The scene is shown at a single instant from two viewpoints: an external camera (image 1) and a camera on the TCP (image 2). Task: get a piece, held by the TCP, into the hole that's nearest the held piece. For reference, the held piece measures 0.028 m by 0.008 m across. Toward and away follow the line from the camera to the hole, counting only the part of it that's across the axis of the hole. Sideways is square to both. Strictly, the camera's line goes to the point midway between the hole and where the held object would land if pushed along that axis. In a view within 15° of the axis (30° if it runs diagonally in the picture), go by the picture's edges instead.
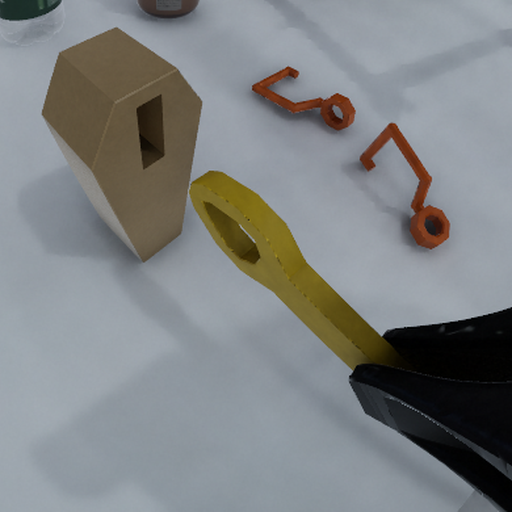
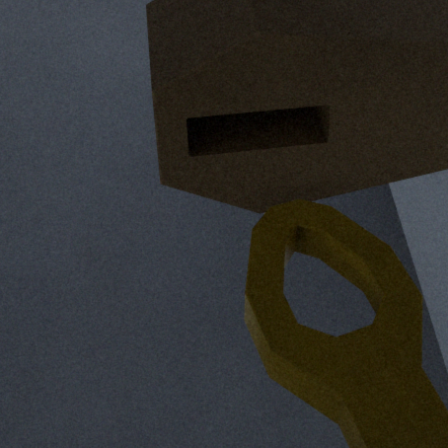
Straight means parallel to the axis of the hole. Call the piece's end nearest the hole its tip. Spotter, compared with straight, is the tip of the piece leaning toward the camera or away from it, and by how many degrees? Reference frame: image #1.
Toward the camera, 9°

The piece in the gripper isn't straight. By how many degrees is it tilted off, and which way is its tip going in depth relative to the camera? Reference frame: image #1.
9°, tip toward the camera

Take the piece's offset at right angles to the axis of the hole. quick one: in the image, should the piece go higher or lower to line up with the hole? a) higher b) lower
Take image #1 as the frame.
a

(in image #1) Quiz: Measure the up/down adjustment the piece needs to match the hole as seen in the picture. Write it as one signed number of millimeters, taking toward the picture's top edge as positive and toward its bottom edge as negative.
+1.8 mm

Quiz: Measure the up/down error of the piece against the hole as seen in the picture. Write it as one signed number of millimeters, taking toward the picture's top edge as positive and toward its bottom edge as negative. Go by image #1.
-1.8 mm

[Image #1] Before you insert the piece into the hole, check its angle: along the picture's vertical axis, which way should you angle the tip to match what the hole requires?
Down

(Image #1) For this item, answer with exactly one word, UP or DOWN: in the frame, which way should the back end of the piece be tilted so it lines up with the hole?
UP
